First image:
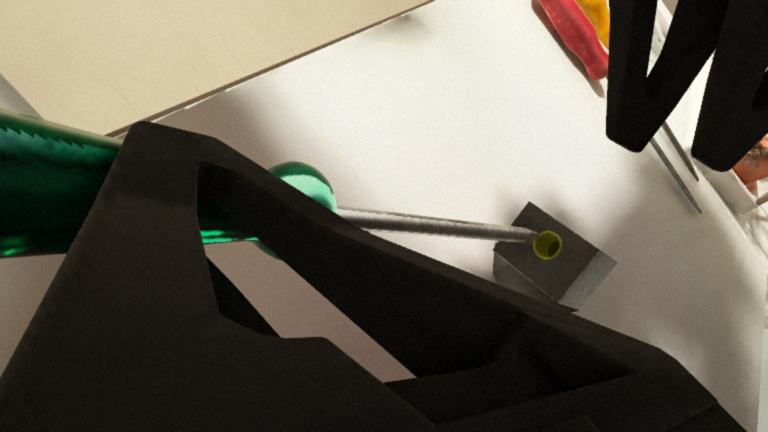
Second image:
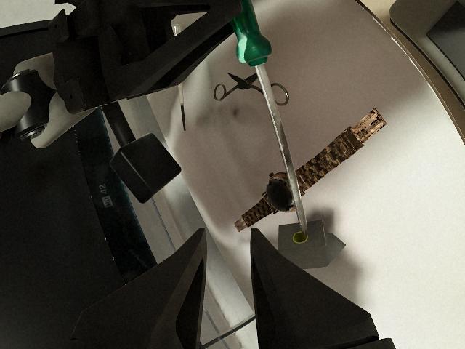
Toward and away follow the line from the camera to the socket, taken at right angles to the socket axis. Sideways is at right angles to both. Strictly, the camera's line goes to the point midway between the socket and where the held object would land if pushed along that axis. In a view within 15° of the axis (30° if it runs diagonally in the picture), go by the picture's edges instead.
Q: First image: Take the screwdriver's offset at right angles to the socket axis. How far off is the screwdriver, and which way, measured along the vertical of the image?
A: 1.4 mm toward the top
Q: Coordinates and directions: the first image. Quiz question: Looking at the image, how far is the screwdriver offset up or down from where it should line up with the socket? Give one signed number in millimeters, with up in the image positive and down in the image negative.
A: +1.4 mm
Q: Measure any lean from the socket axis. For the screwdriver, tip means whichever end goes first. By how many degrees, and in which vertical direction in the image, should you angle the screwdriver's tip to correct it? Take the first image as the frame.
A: 10° down
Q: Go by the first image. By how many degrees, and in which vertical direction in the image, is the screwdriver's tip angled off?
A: 10° up
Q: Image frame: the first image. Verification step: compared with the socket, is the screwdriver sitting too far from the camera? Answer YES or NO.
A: YES
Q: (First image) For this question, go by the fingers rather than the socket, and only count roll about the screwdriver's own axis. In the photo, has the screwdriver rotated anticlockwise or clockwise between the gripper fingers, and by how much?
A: It has rotated 19° anticlockwise between the fingers.
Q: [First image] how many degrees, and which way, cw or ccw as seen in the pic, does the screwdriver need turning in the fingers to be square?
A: 19° cw
